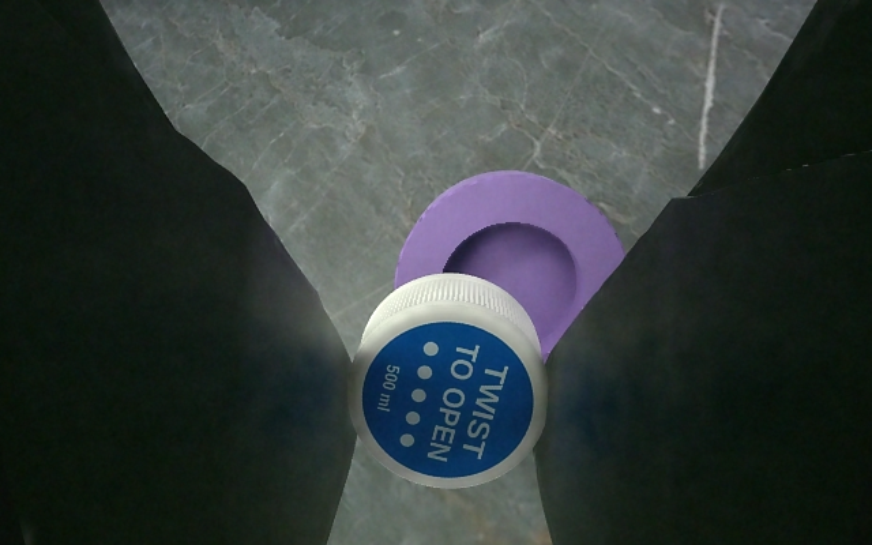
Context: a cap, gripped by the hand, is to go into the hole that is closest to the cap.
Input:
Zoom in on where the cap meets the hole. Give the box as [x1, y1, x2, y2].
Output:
[190, 65, 670, 545]
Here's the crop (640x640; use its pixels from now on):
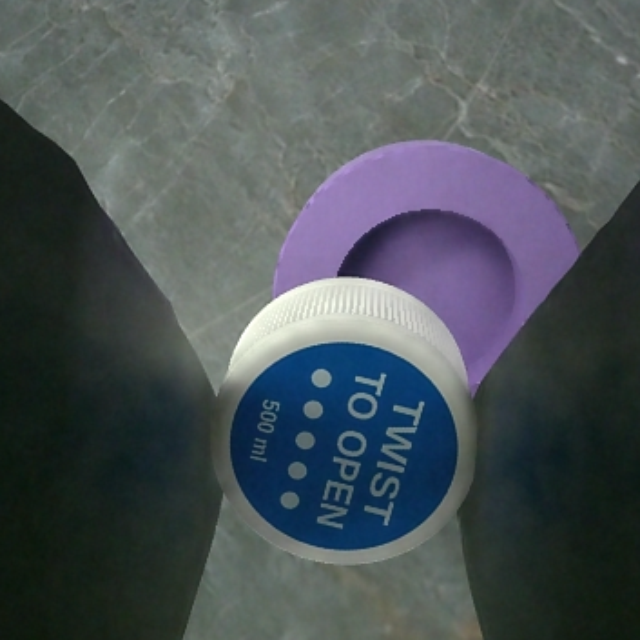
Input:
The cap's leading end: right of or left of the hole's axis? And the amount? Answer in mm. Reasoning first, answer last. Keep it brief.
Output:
Leading end at (346, 392), hole at (428, 305)
Gap along the axis ≈ 34.5 mm
Pushed straight in, it lands at (352, 318)
Its miss has a component of 76.6 px left
Scale that way ≈ 5.83 px/mm
Offset = 76.6 / 5.83 = 13.1 mm
Final answer: Left, 13.1 mm
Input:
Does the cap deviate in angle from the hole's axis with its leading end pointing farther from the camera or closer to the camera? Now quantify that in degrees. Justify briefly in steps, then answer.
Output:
If it were straight, the cap would be seen about 22° from end-on
It's seen about 23° from end-on
Its back end leans 23 - 22 = 1° farther from the camera, so its leading end points closer to the camera
Final answer: Closer, 1°
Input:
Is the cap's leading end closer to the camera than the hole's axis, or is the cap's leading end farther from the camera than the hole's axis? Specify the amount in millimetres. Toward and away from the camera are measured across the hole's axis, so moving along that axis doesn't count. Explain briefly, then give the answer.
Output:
Leading end at (346, 392), hole at (428, 305)
Gap along the axis ≈ 34.5 mm
Pushed straight in, it lands at (352, 318)
Its miss has a component of 5.7 px farther from the camera
Scale that way ≈ 5.62 px/mm
Offset = 5.7 / 5.62 = 1.0 mm
Final answer: Farther, 1.0 mm
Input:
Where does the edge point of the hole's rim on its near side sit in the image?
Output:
(419, 209)
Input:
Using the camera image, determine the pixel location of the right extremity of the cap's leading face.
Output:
(466, 381)
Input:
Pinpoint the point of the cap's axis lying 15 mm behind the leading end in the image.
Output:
(343, 447)
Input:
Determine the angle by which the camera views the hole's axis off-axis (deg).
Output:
16°
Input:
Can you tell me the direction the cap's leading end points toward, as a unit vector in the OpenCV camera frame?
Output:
[0.05, -0.25, 0.97]
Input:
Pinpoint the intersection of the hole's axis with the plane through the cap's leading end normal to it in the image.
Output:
(448, 375)
